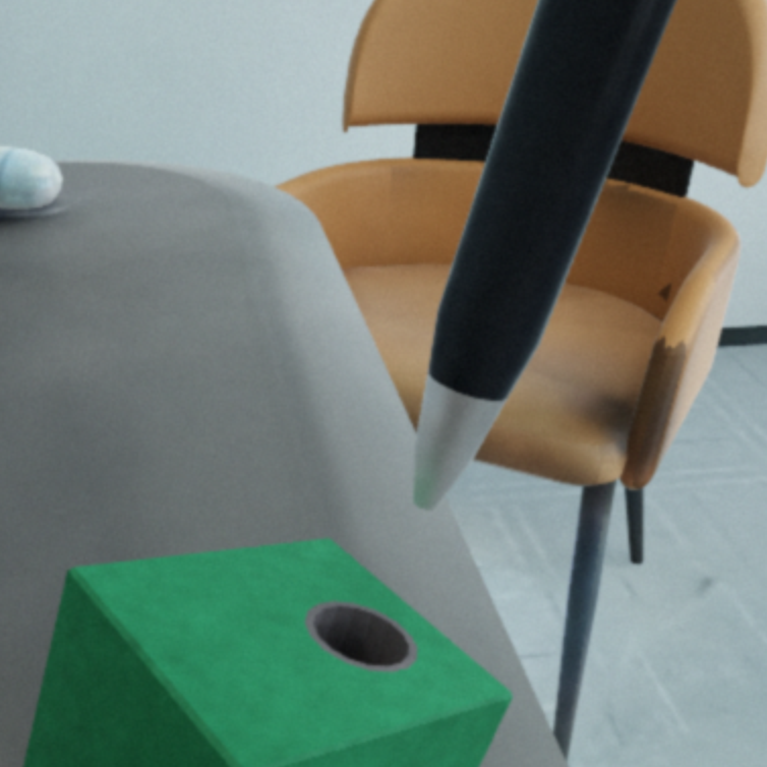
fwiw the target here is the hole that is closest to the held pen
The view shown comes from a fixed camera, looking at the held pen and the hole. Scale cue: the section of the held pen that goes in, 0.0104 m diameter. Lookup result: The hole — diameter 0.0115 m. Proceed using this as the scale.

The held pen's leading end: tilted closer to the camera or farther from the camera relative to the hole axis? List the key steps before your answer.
If it were straight, the held pen would be seen about 68° from end-on
It's seen about 67° from end-on
Its back end leans 68 - 67 = 1° closer to the camera, so its leading end points farther from the camera
Answer: farther

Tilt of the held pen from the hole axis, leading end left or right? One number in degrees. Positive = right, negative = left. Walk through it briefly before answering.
Leading end at (424, 504)
30 mm back along its center line: (525, 224)
If it were straight, that would be at (532, 225)
The difference has a component of 7.5 px left
At about 10.86 px/mm, that's 7.5 / 10.86 = 0.7 mm
Its back end leans asin(0.7 / 30) = 1° that way, so its leading end points right
Answer: 1

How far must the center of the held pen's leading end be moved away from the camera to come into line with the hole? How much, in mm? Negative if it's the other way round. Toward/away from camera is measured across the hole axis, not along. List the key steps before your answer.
Leading end at (424, 504), hole at (361, 635)
Gap along the axis ≈ 19.3 mm
Pushed straight in, it lands at (366, 651)
Its miss has a component of 13.4 px closer to the camera
Scale that way ≈ 4.42 px/mm
Offset = 13.4 / 4.42 = 3.0 mm
Answer: 3.0

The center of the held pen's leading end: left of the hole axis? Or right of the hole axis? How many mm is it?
right, 1.2 mm

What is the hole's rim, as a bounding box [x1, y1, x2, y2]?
[313, 606, 408, 665]

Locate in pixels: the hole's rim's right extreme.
(409, 653)

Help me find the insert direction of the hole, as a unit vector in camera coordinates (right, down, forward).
[-0.28, 0.86, 0.42]

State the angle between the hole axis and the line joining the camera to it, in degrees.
60 deg

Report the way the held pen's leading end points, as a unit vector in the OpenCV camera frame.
[-0.25, 0.86, 0.44]
